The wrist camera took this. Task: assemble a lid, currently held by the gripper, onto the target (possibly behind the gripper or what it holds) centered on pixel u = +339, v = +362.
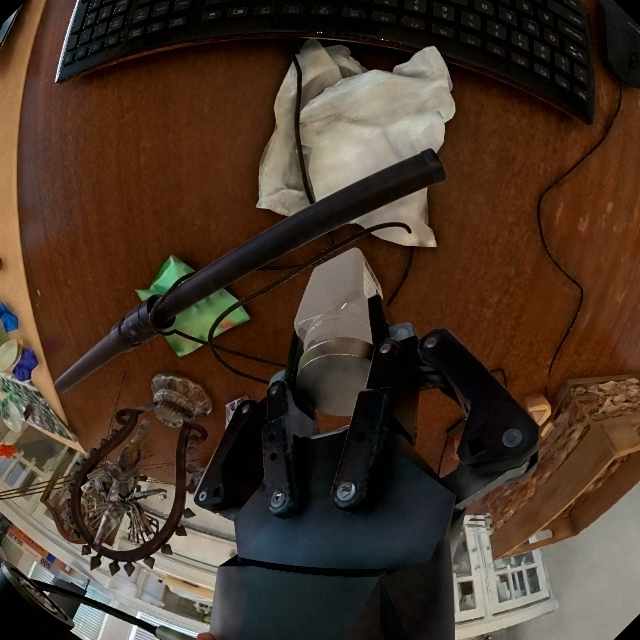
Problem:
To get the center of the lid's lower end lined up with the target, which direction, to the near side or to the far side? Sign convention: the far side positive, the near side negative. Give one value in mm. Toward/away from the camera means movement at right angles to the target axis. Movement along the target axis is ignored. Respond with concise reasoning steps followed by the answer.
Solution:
Leading end at (344, 372), target at (339, 362)
Gap along the axis ≈ 3.9 mm
Pushed straight on, it lands at (344, 367)
Its miss has a component of 4.5 px to the far side
Scale that way ≈ 1.59 px/mm
Offset = 4.5 / 1.59 = 2.8 mm
Answer: -2.8
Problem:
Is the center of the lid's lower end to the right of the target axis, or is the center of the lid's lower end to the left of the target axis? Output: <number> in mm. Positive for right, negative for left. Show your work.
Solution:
Leading end at (344, 372), target at (339, 362)
Gap along the axis ≈ 3.9 mm
Pushed straight on, it lands at (344, 367)
Its miss has a component of 5.2 px right
Scale that way ≈ 2.04 px/mm
Offset = 5.2 / 2.04 = 2.5 mm
Answer: 2.5
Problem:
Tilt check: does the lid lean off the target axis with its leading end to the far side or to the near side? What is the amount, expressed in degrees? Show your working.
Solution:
Leading end at (344, 372)
10 mm back along its center line: (343, 388)
If it were straight, that would be at (343, 386)
The difference has a component of 1.7 px to the far side
At about 1.59 px/mm, that's 1.7 / 1.59 = 1.1 mm
Its rear end leans asin(1.1 / 10) = 6° that way, so its leading end points to the near side
Answer: Near side, 6 deg
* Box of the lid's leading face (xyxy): [298, 336, 390, 401]
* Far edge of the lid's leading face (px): (342, 401)
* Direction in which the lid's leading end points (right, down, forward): [0.11, -0.59, 0.80]
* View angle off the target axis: 38 deg
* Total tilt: 6 deg
